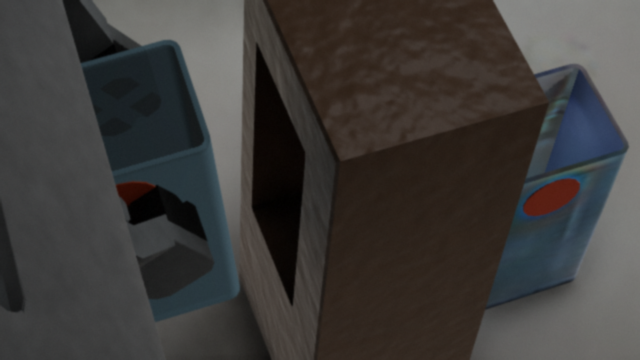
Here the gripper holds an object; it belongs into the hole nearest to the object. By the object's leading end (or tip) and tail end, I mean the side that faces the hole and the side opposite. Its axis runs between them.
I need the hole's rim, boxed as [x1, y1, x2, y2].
[251, 41, 305, 309]
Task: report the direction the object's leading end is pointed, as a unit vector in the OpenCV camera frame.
[0.95, -0.28, 0.12]
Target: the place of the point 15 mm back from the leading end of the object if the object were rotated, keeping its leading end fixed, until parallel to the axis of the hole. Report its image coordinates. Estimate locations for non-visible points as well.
x=149, y=192
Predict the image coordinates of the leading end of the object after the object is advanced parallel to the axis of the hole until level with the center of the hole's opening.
x=269, y=159
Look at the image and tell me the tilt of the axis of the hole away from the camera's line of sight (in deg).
78.2
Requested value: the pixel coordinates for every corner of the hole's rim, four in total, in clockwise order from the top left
x=256, y=41, x=305, y=153, x=293, y=309, x=251, y=207
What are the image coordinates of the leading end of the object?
x=212, y=175
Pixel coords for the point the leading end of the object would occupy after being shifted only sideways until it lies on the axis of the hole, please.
x=218, y=199
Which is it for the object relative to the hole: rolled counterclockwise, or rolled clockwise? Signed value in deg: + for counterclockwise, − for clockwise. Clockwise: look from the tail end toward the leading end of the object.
0.3
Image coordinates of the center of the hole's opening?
x=275, y=183
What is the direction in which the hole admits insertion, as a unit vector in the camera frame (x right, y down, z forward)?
[0.94, -0.27, 0.23]
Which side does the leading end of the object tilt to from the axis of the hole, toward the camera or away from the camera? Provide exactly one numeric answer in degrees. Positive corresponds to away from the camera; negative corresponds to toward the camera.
-6.5
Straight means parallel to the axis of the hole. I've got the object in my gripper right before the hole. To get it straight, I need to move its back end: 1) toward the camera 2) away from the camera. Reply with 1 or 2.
1
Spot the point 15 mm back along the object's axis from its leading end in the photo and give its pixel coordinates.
x=148, y=193
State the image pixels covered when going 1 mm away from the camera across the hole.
0.9
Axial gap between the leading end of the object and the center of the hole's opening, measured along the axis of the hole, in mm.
13.9 mm
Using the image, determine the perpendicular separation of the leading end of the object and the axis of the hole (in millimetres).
5.9
